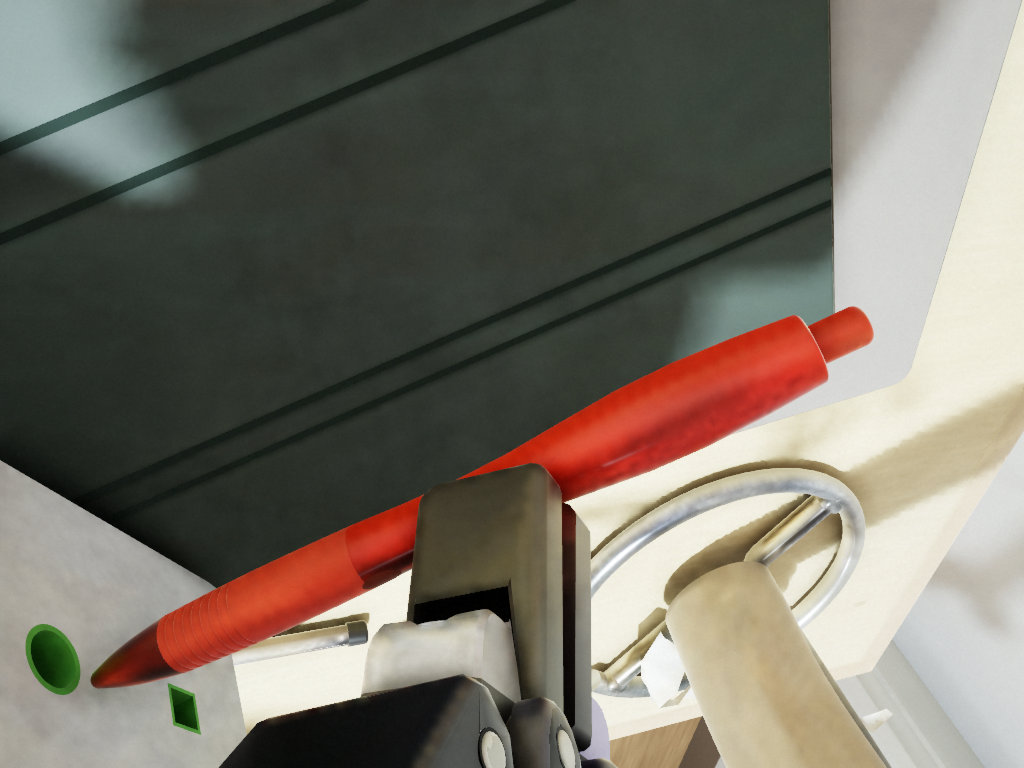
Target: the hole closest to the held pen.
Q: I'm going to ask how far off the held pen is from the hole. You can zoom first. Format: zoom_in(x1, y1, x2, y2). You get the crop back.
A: zoom_in(0, 468, 300, 768)
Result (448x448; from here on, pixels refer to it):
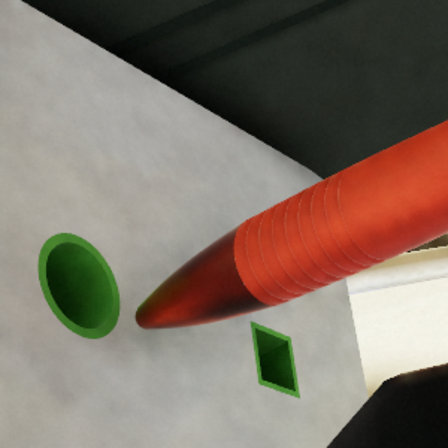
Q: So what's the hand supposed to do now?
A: Swing the held pen's rear end 2.8° up in the image and 7.6° away from the camera, pivoting on its leading end. Move the held pen 7.0 mm up in the image and 3.3 mm toward the camera. Then push it straight in.
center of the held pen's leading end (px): [142, 318]
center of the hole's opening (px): [80, 285]
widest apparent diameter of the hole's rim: 92 px
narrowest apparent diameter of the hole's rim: 58 px
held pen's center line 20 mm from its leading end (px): [280, 254]
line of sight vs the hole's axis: 56.9°
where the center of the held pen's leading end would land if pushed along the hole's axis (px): [122, 329]
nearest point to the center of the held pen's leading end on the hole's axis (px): [101, 273]
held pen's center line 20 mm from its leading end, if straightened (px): [287, 240]
